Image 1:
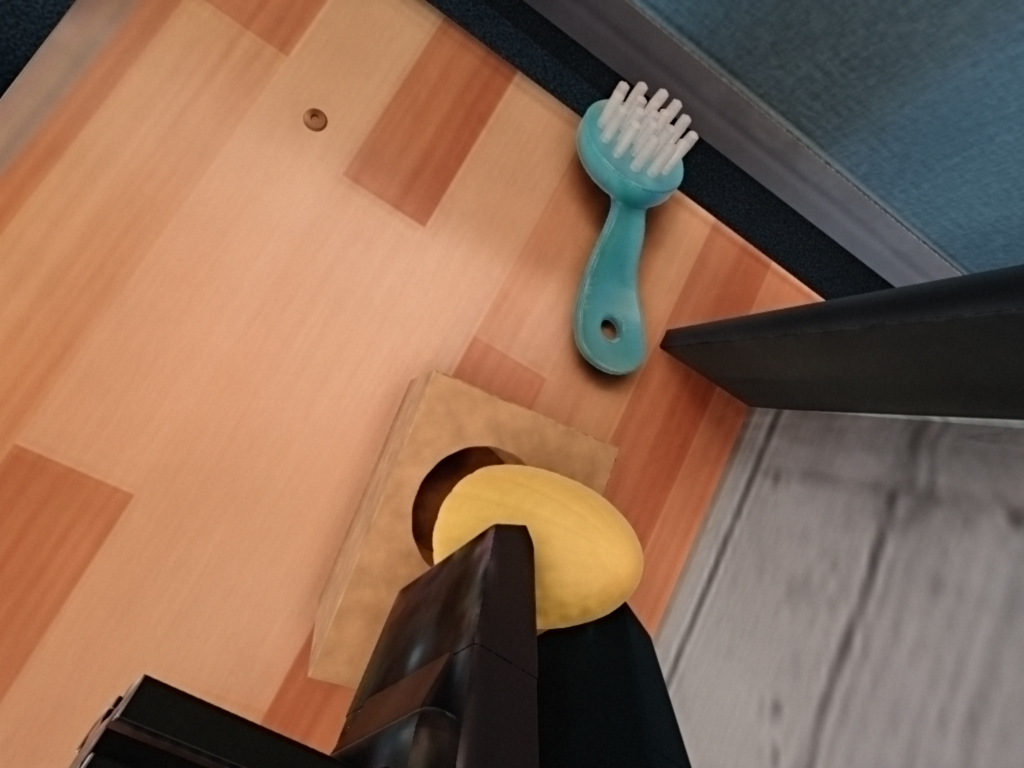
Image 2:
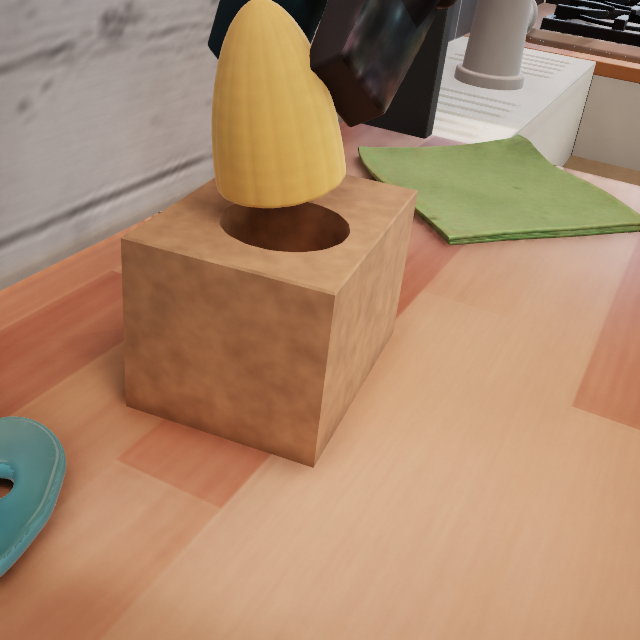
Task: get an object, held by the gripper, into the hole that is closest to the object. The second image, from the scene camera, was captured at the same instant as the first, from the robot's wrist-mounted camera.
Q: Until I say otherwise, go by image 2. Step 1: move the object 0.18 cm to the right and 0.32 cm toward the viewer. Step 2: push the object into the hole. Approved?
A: No. Swing the object's back end 11 degrees to the right and 7 degrees away from the viewer, pivoting on its leading end. Then make that move, and guide it straight in.
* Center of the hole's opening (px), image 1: [480, 515]
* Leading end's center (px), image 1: [500, 538]
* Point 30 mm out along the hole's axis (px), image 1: [520, 546]
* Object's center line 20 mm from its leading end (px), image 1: [550, 548]
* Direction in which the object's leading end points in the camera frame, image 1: [-0.49, 0.16, 0.86]
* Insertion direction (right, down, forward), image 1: [-0.30, 0.05, 0.95]
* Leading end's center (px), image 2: [281, 177]
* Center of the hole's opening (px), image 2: [285, 223]
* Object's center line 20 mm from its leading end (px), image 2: [270, 100]
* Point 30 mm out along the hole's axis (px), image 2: [294, 105]
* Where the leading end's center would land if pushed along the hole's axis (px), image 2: [278, 217]
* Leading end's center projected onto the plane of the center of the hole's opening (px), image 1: [488, 527]
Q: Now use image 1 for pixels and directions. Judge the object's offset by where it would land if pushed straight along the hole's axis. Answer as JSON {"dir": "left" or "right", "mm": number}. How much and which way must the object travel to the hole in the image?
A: {"dir": "left", "mm": 1.8}
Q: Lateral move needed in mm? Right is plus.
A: -1.8 mm
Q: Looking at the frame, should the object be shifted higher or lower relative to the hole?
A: Higher
